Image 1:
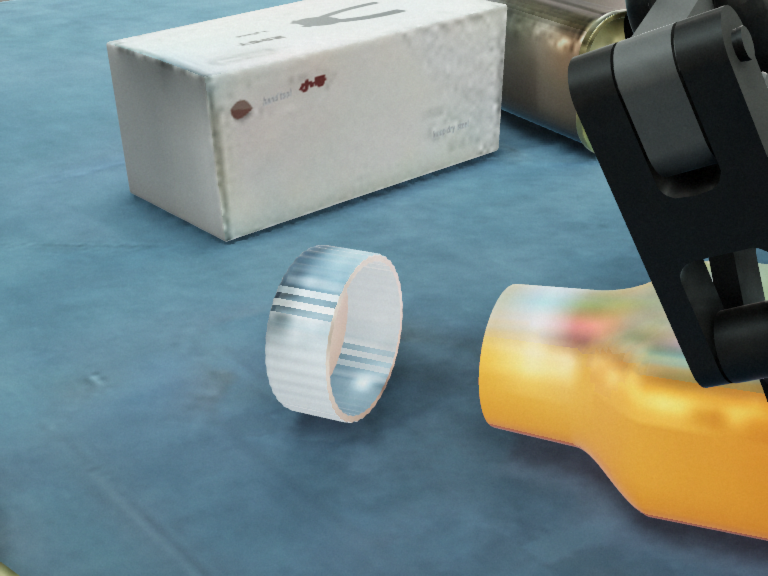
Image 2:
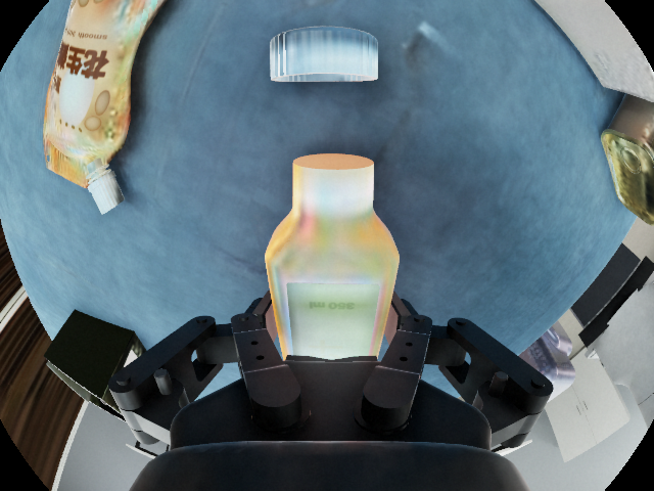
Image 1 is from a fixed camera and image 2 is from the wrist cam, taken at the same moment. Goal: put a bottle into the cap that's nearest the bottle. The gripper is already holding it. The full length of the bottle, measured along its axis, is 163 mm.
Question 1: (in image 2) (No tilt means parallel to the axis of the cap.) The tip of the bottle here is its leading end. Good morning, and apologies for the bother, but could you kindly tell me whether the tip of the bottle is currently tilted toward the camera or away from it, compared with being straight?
Away
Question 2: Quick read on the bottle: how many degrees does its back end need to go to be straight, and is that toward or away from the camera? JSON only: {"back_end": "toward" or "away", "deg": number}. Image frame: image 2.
{"back_end": "away", "deg": 2}
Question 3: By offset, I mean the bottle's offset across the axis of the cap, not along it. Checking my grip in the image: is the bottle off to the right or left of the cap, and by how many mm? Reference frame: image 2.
Right, 4 mm
